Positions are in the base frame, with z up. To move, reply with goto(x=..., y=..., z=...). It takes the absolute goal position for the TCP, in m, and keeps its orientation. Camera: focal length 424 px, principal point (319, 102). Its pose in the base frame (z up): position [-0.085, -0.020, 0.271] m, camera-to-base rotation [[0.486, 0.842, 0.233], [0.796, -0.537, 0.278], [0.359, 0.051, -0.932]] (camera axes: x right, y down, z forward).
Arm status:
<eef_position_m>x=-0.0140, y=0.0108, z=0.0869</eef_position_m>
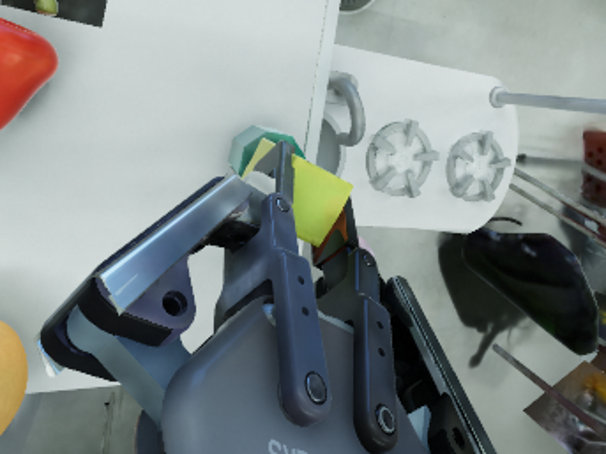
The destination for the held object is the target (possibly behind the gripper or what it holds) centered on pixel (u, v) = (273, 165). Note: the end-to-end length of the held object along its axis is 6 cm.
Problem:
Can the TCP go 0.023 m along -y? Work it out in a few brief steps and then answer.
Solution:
Now at x=-0.0140, y=0.0108, z=0.0869
Move by x=0.0000, y=-0.0230, z=0.0000
x: -0.0140 + 0.0000 = -0.0140
y: 0.0108 - 0.0230 = -0.0122
z: 0.0869 + 0.0000 = 0.0869
So: goto(x=-0.0140, y=-0.0122, z=0.0869)
